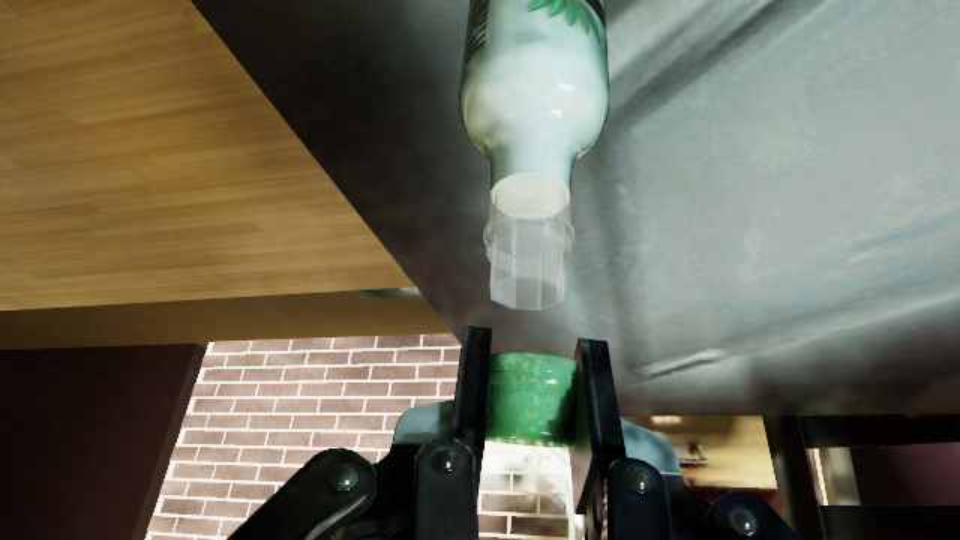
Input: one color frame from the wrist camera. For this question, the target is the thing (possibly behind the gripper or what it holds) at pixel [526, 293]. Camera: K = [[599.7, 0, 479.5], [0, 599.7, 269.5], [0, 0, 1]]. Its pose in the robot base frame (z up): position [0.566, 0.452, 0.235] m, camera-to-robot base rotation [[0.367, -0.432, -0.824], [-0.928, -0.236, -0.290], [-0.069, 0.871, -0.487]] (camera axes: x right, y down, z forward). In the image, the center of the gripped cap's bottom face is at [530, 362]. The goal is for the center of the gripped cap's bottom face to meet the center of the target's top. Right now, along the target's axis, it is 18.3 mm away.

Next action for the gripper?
Swing the gripped cap's tail end 10° to the near side, pivoting on its leading end. Shift the gripped cap 1.7 mm left and 2.3 mm to the near side. Then guide it straight on.
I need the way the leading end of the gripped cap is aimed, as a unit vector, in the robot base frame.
[0.17, 0.05, -0.98]
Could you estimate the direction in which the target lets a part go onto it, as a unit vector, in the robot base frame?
[0.00, 0.00, -1.00]
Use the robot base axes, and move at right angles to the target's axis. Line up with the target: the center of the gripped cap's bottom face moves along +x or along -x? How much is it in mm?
+x, 1.3 mm
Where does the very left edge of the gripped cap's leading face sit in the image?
[481, 359]
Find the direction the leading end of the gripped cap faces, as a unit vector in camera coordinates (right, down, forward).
[0.08, -0.94, 0.32]
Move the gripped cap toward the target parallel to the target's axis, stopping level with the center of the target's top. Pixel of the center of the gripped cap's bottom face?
[532, 297]
